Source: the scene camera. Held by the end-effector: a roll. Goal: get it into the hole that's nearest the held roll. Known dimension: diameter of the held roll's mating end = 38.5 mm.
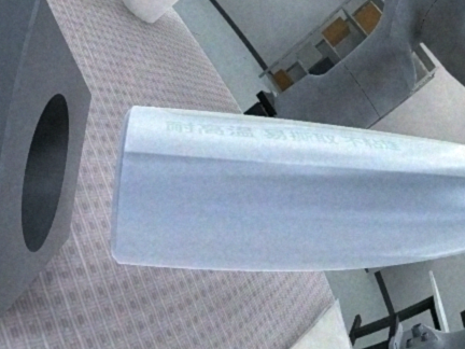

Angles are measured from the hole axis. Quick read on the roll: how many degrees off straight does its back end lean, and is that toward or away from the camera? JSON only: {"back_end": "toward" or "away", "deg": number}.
{"back_end": "toward", "deg": 4.1}
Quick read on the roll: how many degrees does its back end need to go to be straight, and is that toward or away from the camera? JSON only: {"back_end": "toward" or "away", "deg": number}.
{"back_end": "away", "deg": 4.1}
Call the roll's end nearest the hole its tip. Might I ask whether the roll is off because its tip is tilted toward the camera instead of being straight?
No
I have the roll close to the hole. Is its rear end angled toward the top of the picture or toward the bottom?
Top
